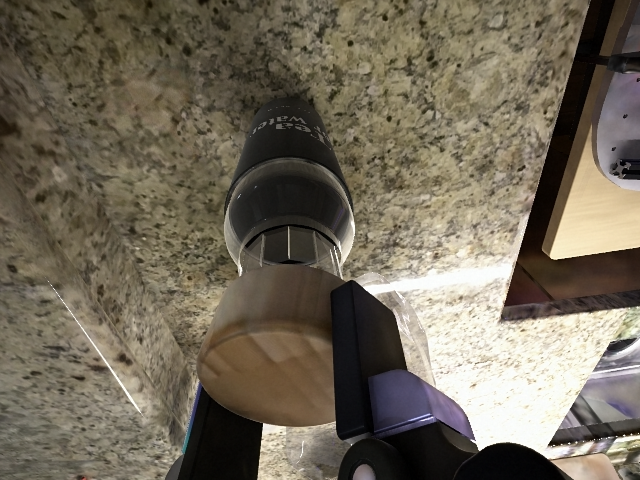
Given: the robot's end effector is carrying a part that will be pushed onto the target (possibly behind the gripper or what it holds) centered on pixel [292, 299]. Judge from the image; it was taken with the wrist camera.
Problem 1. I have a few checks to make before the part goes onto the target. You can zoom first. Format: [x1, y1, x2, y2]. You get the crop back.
[140, 190, 430, 480]
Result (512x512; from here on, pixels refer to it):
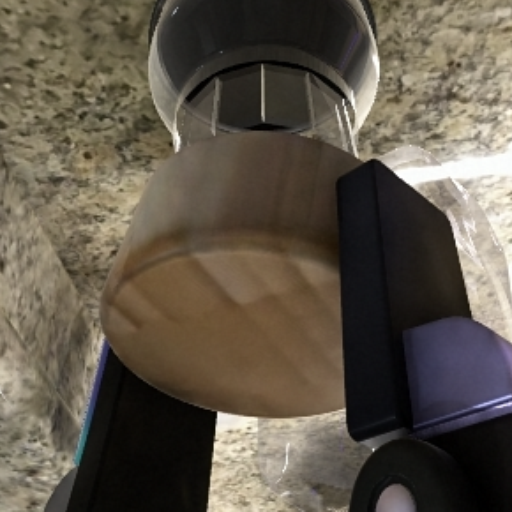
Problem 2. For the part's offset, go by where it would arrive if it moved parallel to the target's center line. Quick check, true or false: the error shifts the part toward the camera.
True
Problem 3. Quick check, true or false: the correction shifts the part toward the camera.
False
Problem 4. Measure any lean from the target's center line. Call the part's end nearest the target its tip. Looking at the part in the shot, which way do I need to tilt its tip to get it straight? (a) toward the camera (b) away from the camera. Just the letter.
b
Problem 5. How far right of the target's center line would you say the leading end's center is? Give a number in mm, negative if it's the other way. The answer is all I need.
0.8
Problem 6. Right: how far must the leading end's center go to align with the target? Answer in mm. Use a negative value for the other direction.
-0.8
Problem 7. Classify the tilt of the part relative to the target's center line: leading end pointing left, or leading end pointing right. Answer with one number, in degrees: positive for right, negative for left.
8
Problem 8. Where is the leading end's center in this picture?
(273, 230)
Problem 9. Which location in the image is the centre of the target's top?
(268, 193)
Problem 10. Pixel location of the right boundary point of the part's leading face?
(405, 238)
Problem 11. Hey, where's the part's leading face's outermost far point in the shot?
(275, 307)
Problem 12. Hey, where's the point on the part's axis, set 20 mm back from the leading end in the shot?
(258, 328)
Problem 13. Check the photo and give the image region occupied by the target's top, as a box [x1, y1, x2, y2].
[170, 116, 363, 257]
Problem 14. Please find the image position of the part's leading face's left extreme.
(142, 221)
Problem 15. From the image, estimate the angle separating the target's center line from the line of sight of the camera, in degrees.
44°
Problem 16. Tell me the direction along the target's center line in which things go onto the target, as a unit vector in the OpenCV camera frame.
[-0.09, -0.55, 0.83]
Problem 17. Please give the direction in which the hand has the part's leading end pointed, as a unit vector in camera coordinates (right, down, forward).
[0.06, -0.58, 0.81]
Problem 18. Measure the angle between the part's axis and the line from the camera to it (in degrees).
50°
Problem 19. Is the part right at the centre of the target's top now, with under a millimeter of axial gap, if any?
No
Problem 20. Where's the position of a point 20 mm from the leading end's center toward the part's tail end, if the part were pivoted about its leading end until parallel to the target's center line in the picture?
(276, 325)
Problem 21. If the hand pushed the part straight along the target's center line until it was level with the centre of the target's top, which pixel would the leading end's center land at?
(271, 162)
